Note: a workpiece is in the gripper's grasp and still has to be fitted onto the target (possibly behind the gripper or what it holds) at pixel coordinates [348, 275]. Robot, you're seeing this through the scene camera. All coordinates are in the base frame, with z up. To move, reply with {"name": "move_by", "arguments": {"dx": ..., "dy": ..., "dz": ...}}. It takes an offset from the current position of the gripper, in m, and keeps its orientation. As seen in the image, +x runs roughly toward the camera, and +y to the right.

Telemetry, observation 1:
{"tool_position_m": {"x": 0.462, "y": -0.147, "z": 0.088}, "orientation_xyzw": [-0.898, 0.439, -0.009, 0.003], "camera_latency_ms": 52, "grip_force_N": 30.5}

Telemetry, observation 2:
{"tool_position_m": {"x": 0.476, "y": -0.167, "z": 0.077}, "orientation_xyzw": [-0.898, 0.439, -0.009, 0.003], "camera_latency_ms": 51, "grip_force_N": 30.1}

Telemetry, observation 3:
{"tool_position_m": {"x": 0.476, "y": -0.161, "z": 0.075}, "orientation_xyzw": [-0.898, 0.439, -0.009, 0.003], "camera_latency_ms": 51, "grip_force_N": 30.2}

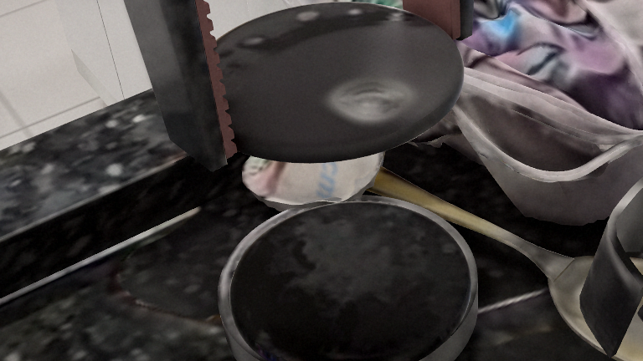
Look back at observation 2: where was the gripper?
{"x": 0.476, "y": -0.167, "z": 0.077}
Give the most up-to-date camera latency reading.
51 ms
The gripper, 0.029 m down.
{"name": "move_by", "arguments": {"dx": 0.000, "dy": 0.000, "dz": -0.029}}
